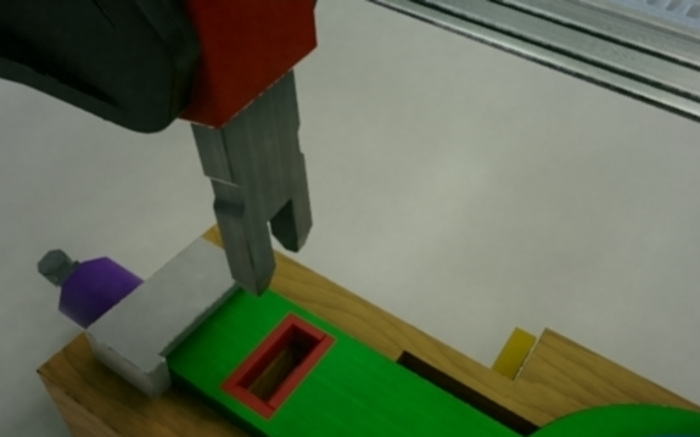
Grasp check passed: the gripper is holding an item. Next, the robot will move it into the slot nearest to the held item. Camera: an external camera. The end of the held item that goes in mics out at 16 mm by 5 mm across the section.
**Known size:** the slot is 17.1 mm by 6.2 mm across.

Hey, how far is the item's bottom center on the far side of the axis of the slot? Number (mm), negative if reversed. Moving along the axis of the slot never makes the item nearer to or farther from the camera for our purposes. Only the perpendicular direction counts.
-1.5
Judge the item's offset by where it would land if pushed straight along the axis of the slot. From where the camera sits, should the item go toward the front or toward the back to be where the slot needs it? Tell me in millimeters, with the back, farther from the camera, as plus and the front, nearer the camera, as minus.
+1.5 mm
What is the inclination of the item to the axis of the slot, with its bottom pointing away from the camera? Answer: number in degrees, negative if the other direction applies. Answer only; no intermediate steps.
-4.3
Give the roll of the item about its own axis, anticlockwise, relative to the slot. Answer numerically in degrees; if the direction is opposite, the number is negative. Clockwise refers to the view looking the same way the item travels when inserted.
4.7
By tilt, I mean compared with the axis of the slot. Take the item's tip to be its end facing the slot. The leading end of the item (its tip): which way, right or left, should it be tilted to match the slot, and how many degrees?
Left, 7.9°
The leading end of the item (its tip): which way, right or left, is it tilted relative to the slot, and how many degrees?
Right, 7.9°
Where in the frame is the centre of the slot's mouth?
(280, 362)
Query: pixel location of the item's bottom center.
(277, 268)
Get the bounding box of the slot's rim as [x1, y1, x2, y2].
[238, 326, 318, 402]
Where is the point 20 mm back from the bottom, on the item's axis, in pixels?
(256, 161)
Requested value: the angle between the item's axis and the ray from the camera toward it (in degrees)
47.3°
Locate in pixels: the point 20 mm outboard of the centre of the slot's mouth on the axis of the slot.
(280, 297)
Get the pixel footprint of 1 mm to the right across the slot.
5.1
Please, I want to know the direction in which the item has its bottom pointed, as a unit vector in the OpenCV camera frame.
[0.08, 0.69, 0.72]
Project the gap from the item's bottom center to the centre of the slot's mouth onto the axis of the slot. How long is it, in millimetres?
29.2 mm
